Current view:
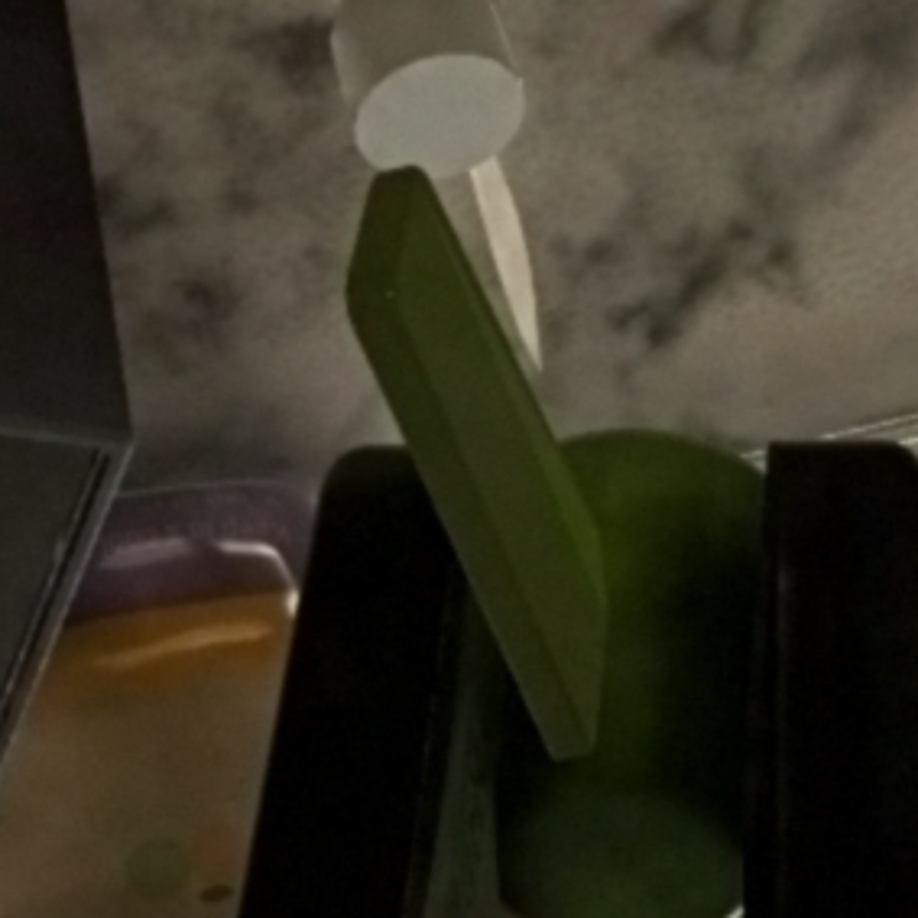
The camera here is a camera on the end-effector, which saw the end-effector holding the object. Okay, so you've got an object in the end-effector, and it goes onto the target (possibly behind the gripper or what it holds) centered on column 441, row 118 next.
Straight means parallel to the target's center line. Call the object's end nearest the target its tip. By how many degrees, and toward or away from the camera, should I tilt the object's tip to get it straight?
13.4 degrees, toward the camera.
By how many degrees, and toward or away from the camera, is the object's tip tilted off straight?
13.4 degrees, away from the camera.
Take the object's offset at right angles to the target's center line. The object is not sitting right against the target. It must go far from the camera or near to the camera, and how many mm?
Near to the camera, by 5.2 mm.
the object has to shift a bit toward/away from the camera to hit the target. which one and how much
toward, 5.2 mm
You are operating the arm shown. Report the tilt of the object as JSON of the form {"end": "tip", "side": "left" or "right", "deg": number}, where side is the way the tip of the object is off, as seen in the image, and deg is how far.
{"end": "tip", "side": "right", "deg": 16.0}
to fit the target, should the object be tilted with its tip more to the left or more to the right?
left
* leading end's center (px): (638, 533)
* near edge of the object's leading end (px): (612, 406)
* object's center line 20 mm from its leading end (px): (613, 865)
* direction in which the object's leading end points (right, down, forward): [0.03, -0.55, 0.84]
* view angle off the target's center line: 46.0°
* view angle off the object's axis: 45.1°
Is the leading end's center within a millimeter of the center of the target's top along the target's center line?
no
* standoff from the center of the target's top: 26.9 mm
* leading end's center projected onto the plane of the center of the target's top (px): (518, 160)
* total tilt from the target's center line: 20.7°
